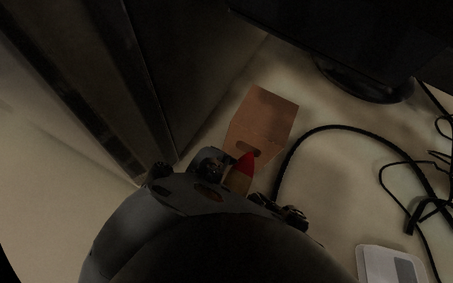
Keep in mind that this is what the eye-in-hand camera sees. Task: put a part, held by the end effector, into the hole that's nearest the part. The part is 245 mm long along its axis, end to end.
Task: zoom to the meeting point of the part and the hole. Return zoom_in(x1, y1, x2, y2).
zoom_in(220, 100, 320, 200)
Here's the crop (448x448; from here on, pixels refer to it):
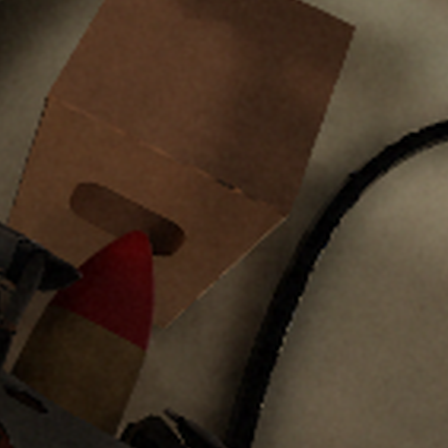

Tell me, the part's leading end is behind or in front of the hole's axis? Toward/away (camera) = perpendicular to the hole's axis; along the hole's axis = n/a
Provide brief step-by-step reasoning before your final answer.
Leading end at (140, 233), hole at (125, 220)
Gap along the axis ≈ 10.2 mm
Pushed straight in, it lands at (157, 197)
Its miss has a component of 33.6 px toward the viewer
Scale that way ≈ 2.13 px/mm
Offset = 33.6 / 2.13 = 15.8 mm
Answer: in front

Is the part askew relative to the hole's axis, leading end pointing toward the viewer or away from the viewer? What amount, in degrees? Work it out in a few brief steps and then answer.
Leading end at (140, 233)
30 mm back along its center line: (84, 354)
If it were straight, that would be at (86, 350)
The difference has a component of 5.3 px away from the viewer
At about 1.61 px/mm, that's 5.3 / 1.61 = 3.3 mm
Its tail end leans asin(3.3 / 30) = 6° that way, so its leading end points toward the viewer
Answer: 6° toward
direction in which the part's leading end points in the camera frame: [0.44, -0.81, 0.37]
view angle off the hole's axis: 61°
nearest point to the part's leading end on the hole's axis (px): (109, 253)
